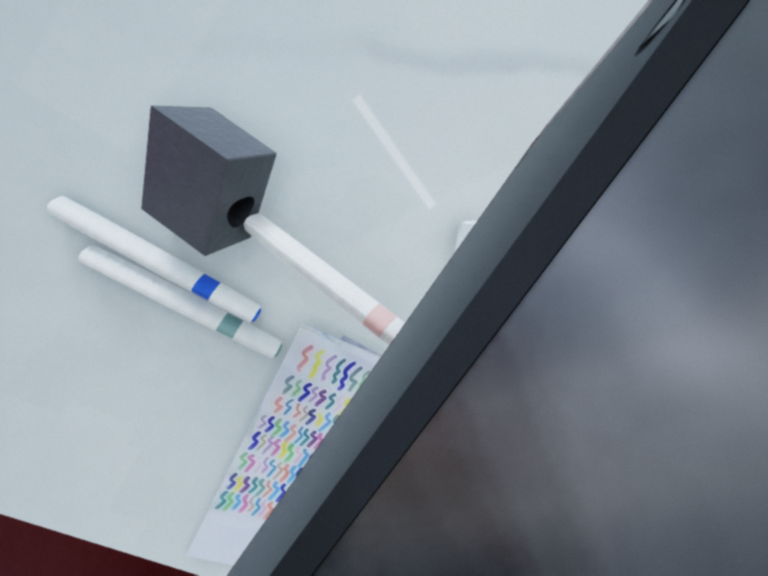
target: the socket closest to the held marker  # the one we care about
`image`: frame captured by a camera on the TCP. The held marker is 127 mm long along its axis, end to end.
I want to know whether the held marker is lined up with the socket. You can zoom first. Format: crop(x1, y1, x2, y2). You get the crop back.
crop(190, 160, 310, 280)
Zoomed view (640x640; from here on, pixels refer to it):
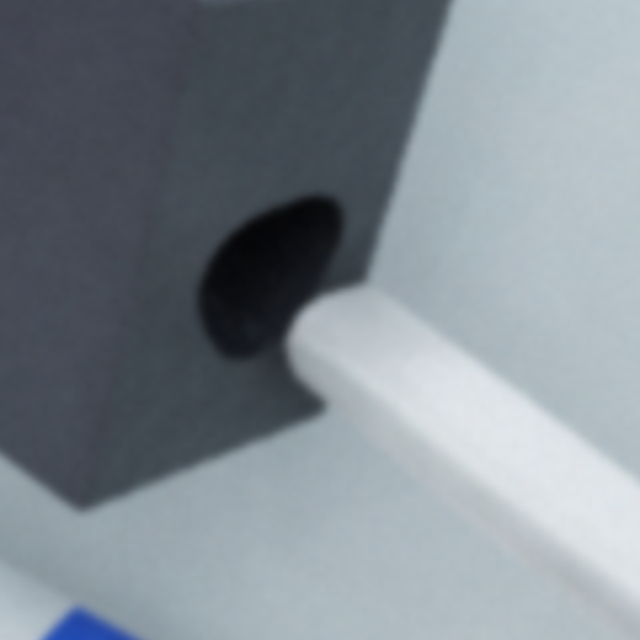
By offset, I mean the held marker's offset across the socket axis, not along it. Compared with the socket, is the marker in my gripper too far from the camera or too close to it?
It's too far from the camera.
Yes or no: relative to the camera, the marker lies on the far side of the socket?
Yes
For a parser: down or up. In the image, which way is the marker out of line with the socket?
down
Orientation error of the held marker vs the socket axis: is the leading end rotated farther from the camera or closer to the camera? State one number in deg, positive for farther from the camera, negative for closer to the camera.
6
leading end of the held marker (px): [327, 330]
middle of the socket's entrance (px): [270, 276]
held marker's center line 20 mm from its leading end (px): [467, 438]
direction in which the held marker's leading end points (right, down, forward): [-0.78, -0.59, 0.20]
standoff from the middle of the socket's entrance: 1.2 mm
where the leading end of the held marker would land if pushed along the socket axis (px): [318, 323]
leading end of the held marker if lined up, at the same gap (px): [280, 283]
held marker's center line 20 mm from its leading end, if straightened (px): [479, 439]
